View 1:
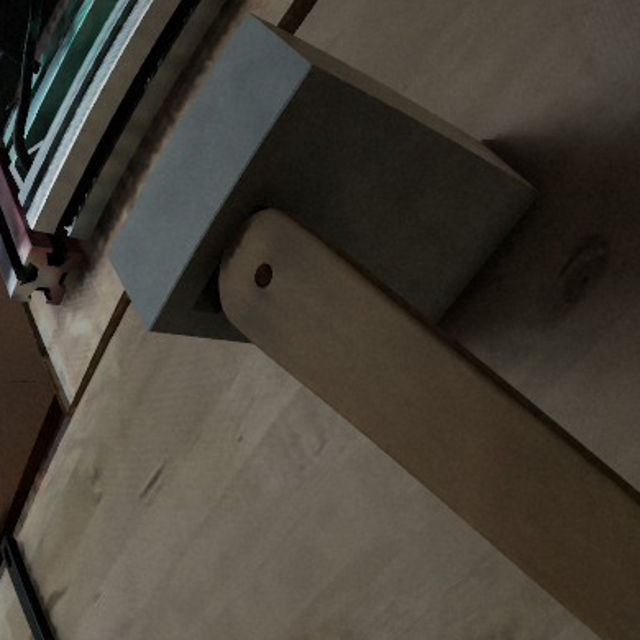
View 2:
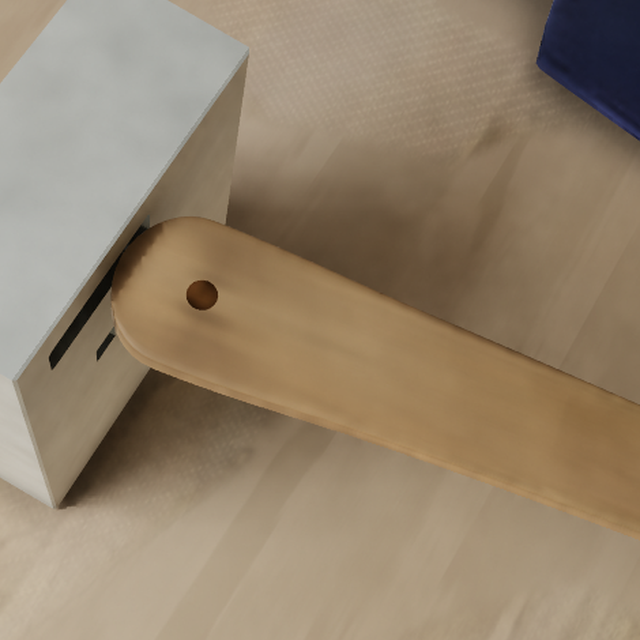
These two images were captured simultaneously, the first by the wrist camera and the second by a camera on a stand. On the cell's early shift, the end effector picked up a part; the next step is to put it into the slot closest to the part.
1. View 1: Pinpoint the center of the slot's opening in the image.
[235, 261]
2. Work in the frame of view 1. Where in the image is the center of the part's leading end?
[235, 246]
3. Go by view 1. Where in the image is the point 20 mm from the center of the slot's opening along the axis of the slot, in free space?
[273, 313]
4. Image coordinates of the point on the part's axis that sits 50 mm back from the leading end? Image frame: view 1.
[372, 360]
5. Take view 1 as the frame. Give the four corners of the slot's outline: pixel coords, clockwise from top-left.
[255, 203], [283, 212], [219, 314], [190, 310]
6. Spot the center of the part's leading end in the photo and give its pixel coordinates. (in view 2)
[118, 267]
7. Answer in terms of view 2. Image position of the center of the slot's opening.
[101, 291]
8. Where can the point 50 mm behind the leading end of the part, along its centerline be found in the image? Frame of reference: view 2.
[380, 372]
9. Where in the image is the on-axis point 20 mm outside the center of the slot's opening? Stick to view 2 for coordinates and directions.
[198, 348]
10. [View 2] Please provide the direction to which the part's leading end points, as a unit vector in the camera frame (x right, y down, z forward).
[-0.92, -0.37, -0.07]
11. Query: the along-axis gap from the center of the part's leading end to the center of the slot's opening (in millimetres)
0.8 mm
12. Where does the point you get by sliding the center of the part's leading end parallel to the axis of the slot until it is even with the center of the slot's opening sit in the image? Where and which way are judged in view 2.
[114, 265]
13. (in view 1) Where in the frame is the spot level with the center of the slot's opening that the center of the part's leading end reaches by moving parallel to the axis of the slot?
[234, 244]
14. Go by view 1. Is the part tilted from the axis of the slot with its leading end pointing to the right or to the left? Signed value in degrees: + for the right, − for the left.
-10
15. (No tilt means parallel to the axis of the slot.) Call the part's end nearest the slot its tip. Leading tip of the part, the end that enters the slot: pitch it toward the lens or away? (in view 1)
Toward the lens
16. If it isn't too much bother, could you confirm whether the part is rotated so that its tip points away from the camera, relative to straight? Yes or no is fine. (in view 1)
Yes
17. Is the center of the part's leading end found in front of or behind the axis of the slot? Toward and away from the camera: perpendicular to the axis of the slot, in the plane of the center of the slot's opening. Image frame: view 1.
In front
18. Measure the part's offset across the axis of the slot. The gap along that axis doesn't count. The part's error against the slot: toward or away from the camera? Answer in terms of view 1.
Toward
